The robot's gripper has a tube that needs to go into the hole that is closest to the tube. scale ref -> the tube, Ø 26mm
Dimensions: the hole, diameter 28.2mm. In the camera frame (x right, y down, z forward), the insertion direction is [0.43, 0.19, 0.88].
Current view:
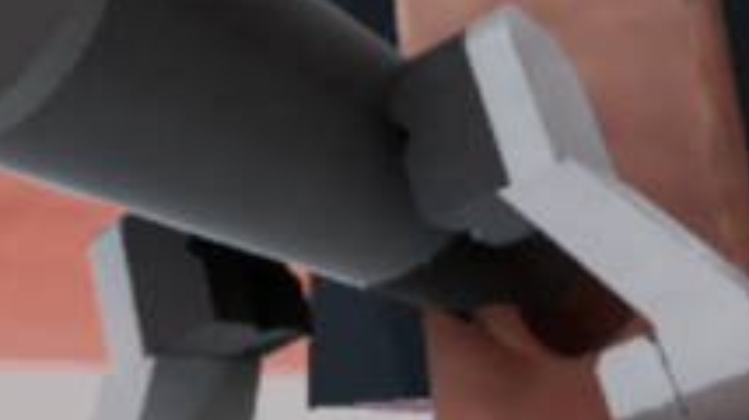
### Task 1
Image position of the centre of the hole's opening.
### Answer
[555, 256]

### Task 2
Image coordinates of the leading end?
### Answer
[502, 236]

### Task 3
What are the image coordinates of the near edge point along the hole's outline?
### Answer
[648, 290]

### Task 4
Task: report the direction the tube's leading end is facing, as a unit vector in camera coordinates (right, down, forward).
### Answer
[0.46, 0.26, 0.85]

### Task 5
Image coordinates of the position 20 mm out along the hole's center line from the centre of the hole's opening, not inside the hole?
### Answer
[497, 236]

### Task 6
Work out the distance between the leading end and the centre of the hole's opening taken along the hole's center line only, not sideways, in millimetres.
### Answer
1

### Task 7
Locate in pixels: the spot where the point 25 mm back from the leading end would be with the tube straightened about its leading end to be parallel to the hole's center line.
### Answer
[420, 206]

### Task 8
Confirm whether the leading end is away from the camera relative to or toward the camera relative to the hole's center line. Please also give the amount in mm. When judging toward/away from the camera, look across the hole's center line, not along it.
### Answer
8 mm away

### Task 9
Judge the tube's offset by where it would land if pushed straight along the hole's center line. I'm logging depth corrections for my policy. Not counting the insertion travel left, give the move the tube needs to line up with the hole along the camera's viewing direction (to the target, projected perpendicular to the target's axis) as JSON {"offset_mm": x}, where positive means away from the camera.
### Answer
{"offset_mm": -8}

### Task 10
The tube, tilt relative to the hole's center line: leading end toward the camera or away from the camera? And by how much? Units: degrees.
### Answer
3 degrees toward

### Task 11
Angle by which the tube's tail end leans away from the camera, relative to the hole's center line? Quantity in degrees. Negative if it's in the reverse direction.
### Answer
3

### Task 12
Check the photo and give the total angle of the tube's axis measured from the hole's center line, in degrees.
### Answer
5
